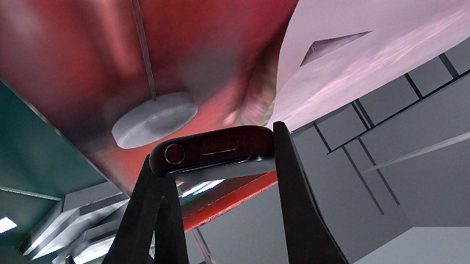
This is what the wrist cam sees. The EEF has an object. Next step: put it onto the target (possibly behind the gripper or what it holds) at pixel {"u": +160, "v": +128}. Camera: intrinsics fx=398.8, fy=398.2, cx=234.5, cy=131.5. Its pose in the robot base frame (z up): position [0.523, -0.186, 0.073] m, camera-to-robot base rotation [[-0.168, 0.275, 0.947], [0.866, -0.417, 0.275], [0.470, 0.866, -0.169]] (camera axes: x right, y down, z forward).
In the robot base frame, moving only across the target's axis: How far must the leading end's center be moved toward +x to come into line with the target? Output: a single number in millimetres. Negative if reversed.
-2.5

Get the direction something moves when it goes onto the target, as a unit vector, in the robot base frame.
[0.00, 0.00, -1.00]

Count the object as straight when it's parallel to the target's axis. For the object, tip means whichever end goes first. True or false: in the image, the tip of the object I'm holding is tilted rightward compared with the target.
True

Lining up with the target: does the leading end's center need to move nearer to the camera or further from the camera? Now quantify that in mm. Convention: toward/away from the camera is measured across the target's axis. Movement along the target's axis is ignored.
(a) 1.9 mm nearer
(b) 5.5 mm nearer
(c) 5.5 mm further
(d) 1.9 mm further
b

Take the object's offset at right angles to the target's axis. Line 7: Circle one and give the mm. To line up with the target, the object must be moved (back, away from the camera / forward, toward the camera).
Forward, toward the camera, 5.5 mm

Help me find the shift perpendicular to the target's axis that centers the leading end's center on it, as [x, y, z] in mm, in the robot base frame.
[-2.5, -17.3, 0.0]

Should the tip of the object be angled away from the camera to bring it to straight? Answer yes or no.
no

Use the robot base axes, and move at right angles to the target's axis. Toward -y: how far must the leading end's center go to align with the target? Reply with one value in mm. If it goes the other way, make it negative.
17.3

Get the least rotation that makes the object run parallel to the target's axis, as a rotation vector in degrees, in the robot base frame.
[-21, -1, 0]

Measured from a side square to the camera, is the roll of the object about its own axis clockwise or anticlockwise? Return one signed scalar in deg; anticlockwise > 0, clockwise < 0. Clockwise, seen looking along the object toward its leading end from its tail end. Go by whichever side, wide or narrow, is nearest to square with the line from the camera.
17

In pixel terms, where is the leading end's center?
[220, 140]

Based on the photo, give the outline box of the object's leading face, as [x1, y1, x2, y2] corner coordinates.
[144, 118, 283, 156]

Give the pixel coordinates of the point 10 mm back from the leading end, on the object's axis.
[223, 168]

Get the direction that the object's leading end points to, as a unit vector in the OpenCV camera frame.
[-0.12, -0.97, 0.23]

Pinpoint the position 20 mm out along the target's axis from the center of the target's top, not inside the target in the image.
[186, 180]

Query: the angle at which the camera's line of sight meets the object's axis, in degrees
77

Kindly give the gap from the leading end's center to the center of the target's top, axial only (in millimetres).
12.3

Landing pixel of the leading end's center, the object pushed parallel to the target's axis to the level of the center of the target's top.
[204, 110]

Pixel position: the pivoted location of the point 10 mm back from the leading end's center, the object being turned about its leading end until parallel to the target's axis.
[233, 165]
